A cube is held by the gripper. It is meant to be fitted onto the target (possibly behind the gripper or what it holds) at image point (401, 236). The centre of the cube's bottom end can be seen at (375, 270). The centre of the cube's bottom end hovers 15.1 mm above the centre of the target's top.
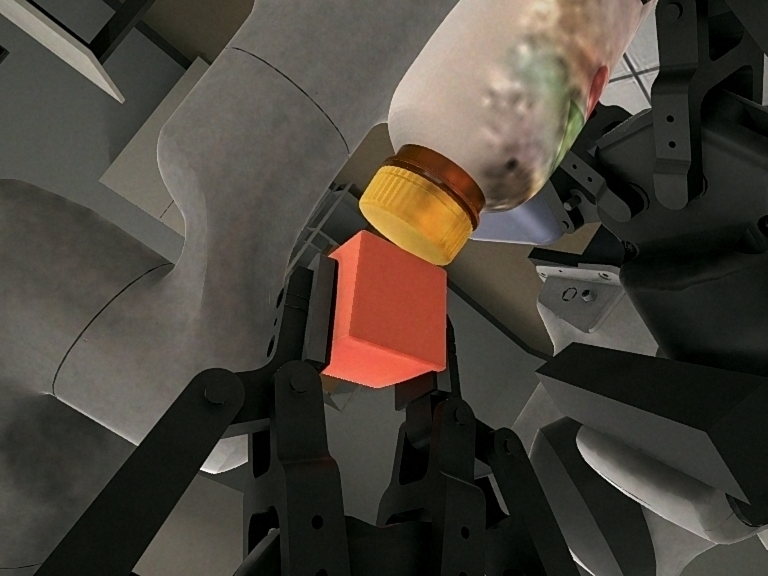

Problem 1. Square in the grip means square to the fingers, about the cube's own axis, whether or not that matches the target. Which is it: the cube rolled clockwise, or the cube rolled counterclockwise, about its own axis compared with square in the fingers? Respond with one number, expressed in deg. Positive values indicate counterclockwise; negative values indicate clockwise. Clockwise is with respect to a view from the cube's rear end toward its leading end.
-8

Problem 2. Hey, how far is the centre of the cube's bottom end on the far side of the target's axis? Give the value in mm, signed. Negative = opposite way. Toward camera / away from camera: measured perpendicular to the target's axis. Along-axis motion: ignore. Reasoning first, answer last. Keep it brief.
Leading end at (375, 270), target at (401, 236)
Gap along the axis ≈ 15.1 mm
Pushed straight on, it lands at (400, 235)
Its miss has a component of 0.2 px to the far side
Scale that way ≈ 0.65 px/mm
Offset = 0.2 / 0.65 = 0.3 mm
Answer: 0.3

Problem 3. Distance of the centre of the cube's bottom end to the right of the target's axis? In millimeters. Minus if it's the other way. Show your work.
Leading end at (375, 270), target at (401, 236)
Gap along the axis ≈ 15.1 mm
Pushed straight on, it lands at (400, 235)
Its miss has a component of 1.7 px left
Scale that way ≈ 2.85 px/mm
Offset = 1.7 / 2.85 = 0.6 mm
Answer: -0.6

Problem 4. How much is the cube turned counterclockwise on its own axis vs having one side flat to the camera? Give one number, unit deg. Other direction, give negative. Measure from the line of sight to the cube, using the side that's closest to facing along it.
-33

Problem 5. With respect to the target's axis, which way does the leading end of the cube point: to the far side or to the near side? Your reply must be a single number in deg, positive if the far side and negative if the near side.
27

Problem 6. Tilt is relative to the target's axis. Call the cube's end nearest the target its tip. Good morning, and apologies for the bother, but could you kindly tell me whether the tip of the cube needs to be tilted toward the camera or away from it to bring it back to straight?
Toward

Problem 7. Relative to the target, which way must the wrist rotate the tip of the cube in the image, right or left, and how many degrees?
Right, 25 degrees

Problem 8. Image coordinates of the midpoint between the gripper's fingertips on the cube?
(369, 303)

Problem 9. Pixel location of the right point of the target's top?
(445, 267)

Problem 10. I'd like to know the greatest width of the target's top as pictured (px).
107 px

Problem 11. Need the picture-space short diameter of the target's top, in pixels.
25 px

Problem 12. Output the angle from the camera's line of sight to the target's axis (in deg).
77 degrees

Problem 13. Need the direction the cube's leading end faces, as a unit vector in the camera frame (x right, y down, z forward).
[0.08, -0.88, 0.47]

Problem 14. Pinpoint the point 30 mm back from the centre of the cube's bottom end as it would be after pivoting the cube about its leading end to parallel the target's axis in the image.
(325, 342)
